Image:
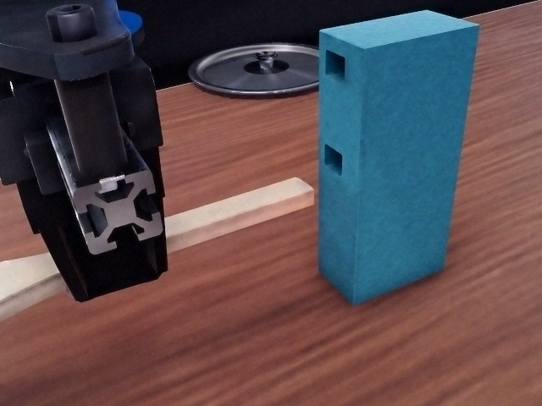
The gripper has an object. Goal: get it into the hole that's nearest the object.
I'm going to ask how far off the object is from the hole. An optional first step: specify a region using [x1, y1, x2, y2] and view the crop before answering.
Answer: [220, 90, 400, 270]
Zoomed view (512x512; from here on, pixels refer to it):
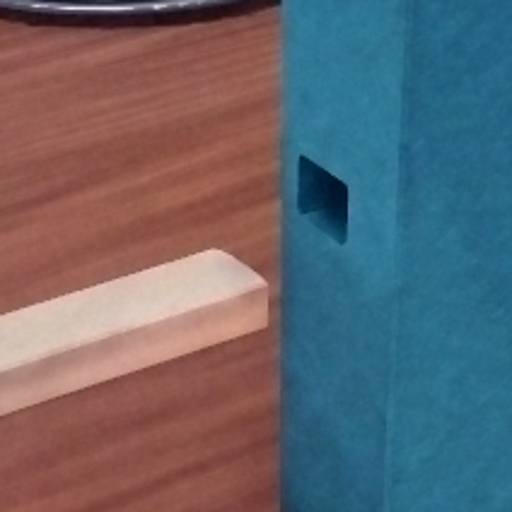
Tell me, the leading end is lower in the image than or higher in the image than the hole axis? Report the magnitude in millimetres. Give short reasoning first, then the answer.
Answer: Leading end at (249, 285), hole at (322, 200)
Gap along the axis ≈ 9.9 mm
Pushed straight in, it lands at (336, 259)
Its miss has a component of 60.8 px down in the image
Scale that way ≈ 10.17 px/mm
Offset = 60.8 / 10.17 = 6.0 mm
Answer: 6.0 mm lower
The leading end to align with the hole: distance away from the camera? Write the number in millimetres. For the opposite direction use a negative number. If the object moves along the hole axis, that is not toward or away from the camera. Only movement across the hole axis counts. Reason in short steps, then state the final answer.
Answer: Leading end at (249, 285), hole at (322, 200)
Gap along the axis ≈ 9.9 mm
Pushed straight in, it lands at (336, 259)
Its miss has a component of 3.5 px away from the camera
Scale that way ≈ 5.03 px/mm
Offset = 3.5 / 5.03 = 0.7 mm
Answer: -0.7
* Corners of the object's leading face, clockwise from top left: (230, 242), (271, 282), (268, 329), (229, 289)
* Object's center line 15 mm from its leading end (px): (110, 330)
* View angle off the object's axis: 64°
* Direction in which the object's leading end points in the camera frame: [0.88, -0.28, 0.37]
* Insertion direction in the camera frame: [0.88, -0.27, 0.38]
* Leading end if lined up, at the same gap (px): (234, 225)
